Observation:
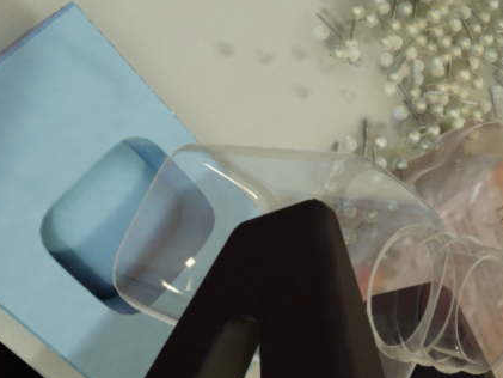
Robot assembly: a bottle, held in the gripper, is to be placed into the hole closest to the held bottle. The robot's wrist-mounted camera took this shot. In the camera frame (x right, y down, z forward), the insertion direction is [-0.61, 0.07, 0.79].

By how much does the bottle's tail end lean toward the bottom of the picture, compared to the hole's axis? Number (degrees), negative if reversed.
1
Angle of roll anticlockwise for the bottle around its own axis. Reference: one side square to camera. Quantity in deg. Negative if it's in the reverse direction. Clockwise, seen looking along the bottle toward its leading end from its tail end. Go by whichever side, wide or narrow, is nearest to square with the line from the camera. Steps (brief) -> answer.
Across its leading end, its midline runs from (162, 315) to (230, 168)
Square to the camera, that would run from (174, 318) to (219, 162)
So it's rolled about 11° clockwise
So: -11
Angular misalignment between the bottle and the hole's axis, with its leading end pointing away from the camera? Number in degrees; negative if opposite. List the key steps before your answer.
If it were straight, the bottle would be seen about 26° from end-on
It's seen about 35° from end-on
Its tail end leans 35 - 26 = 9° further from the camera, so its leading end points nearer to the camera
So: -9
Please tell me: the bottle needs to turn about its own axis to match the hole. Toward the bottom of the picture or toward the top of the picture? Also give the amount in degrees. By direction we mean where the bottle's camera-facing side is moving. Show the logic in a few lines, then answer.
Across its leading end, its midline runs from (162, 315) to (230, 168)
Matched to the hole, that would run from (144, 303) to (244, 181)
So it's rolled about 17° toward the bottom of the picture
So: Up, 17 deg
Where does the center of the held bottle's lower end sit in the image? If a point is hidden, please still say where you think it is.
(197, 238)
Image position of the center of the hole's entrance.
(134, 224)
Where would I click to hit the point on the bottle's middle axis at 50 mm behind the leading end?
(424, 294)
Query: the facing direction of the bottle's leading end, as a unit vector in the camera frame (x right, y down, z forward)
[-0.72, 0.00, 0.69]
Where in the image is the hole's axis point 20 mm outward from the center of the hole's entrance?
(172, 232)
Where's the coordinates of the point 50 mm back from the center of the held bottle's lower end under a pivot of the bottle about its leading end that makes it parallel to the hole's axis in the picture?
(383, 278)
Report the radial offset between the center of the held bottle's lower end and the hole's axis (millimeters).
0.3 mm
